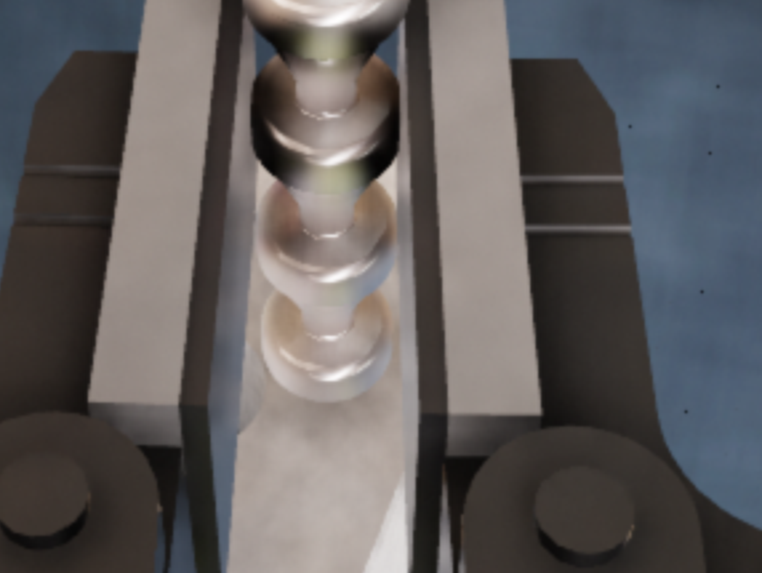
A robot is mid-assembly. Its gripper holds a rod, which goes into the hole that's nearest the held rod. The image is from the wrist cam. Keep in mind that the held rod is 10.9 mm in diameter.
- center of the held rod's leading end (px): [327, 346]
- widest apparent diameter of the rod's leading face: 130 px
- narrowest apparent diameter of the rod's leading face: 115 px
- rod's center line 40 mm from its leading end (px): [325, 63]
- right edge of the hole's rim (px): [265, 381]
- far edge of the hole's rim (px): [184, 321]
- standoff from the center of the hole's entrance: 10.3 mm
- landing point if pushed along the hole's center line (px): [327, 417]
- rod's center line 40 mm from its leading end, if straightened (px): [323, 2]

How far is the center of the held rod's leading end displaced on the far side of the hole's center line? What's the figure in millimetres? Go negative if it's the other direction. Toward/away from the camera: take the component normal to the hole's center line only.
-4.3

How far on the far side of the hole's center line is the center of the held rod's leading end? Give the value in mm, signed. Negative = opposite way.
-4.3

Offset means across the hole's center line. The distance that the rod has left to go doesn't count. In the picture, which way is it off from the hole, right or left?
right

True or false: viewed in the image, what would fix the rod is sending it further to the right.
False

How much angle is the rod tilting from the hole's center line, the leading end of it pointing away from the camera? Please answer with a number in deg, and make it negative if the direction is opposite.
8
